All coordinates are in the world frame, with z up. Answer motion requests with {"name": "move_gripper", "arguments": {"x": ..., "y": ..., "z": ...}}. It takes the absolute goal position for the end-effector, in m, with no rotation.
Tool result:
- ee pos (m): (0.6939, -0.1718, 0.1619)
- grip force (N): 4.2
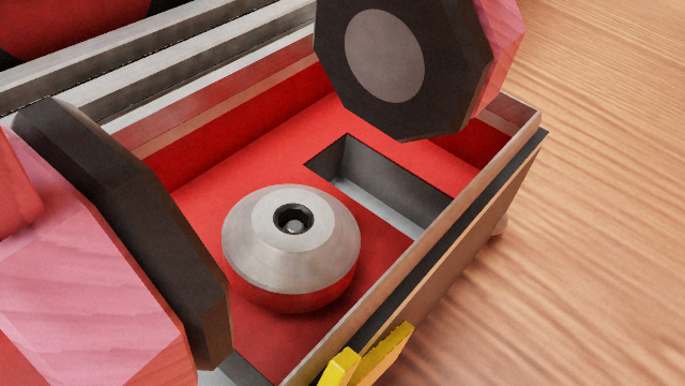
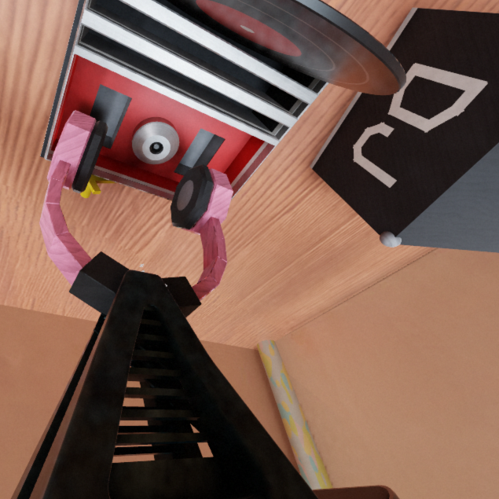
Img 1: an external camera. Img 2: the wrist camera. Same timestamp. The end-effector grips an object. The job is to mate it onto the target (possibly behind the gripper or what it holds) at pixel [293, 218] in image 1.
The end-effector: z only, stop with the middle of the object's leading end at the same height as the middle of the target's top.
{"name": "move_gripper", "arguments": {"x": 0.6939, "y": -0.1718, "z": 0.1429}}

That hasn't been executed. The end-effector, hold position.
{"name": "move_gripper", "arguments": {"x": 0.6939, "y": -0.1718, "z": 0.1619}}
